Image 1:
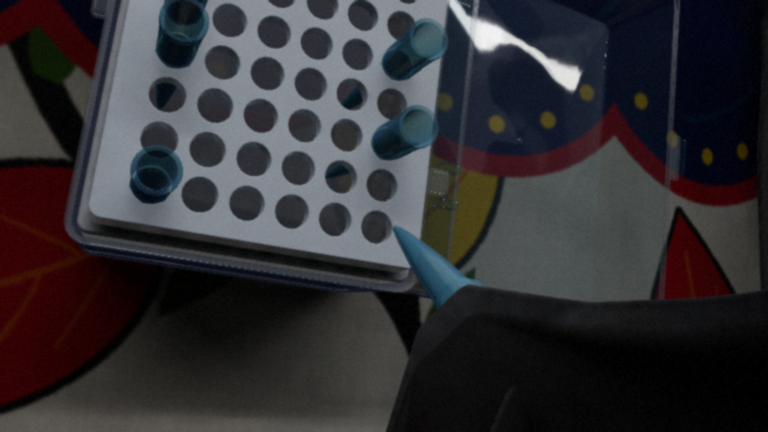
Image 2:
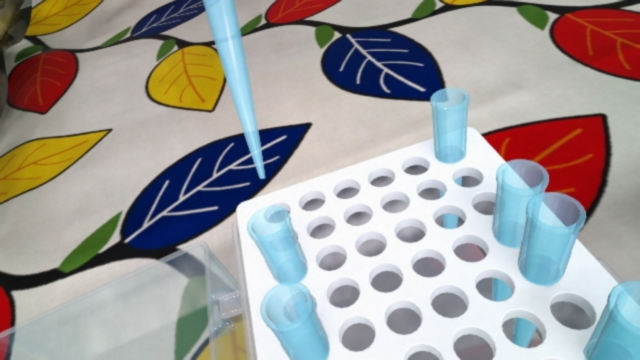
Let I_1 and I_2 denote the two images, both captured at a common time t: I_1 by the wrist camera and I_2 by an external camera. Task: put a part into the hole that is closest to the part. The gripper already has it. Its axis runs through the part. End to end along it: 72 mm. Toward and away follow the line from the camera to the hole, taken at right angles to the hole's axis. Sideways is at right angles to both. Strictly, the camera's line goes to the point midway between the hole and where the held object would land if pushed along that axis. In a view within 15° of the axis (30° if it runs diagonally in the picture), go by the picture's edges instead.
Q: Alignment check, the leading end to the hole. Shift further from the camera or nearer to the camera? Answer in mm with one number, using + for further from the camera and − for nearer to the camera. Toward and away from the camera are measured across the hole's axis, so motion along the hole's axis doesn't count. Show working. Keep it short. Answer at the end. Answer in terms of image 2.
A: Image 2: leading end at (262, 177), hole at (277, 211)
Image 1: leading end at (395, 228), hole at (376, 227)
Let g be the gap along the axis, d the offset away from image 2's camera, and s the offset to the right in image 2
s ≈ 0.1 mm
In image 2 it looks 9.9 mm out along the axis: 0.7 g + 0.72 d = 9.9
In image 1 it looks 1.5 mm across the axis (down is positive): 0.94 d - 0.33 s = 1.5
Solving: g = 12.5 mm, d = 1.6 mm
=> -1.6
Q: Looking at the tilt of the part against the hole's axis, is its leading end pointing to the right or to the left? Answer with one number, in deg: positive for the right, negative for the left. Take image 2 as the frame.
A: -9
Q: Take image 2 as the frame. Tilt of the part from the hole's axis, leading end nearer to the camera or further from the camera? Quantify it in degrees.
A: 20° nearer
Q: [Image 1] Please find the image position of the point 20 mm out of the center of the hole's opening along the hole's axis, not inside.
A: (409, 217)
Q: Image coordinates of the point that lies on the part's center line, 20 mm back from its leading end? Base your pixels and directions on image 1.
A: (415, 251)
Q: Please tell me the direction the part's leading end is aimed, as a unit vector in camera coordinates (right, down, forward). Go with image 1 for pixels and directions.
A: [-0.18, -0.21, 0.96]
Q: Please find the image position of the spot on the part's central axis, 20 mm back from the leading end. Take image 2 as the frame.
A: (244, 105)
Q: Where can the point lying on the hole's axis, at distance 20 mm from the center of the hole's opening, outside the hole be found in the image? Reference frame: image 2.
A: (255, 161)
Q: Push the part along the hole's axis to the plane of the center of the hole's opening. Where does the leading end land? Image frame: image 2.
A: (275, 208)
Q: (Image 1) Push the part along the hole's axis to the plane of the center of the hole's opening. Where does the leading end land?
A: (376, 234)
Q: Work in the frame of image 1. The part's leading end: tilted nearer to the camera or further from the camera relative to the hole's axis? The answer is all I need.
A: further
